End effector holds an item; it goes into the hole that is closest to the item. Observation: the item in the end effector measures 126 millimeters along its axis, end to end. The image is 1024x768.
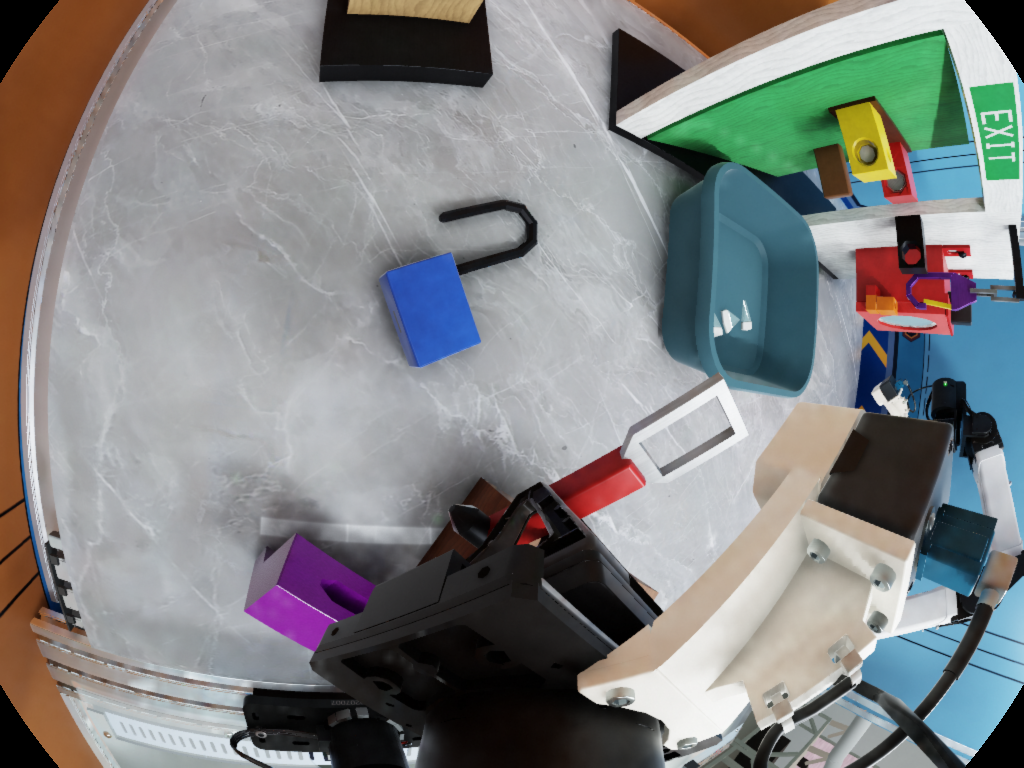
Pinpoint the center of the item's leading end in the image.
x=478, y=543
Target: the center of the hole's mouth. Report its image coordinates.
x=357, y=604
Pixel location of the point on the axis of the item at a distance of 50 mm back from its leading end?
x=570, y=499
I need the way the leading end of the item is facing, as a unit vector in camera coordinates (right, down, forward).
[-0.79, 0.52, 0.33]
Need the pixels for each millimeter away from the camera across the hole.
1.2
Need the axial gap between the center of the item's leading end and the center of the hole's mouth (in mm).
88 mm
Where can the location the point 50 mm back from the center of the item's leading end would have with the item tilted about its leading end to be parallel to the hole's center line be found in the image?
x=564, y=483
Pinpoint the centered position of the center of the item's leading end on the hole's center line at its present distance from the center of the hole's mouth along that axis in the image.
x=470, y=531
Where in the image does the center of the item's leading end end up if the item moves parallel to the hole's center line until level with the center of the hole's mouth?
x=363, y=614
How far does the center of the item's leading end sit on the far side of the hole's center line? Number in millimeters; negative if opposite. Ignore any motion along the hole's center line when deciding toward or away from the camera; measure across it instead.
0
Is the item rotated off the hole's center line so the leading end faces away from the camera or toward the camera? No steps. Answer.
away
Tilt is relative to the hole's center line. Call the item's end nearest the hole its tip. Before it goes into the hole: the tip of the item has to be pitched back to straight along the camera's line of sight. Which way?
Toward the lens
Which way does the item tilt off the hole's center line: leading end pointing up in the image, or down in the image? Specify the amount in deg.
up, 8°
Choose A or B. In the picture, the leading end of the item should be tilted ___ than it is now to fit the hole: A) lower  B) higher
A
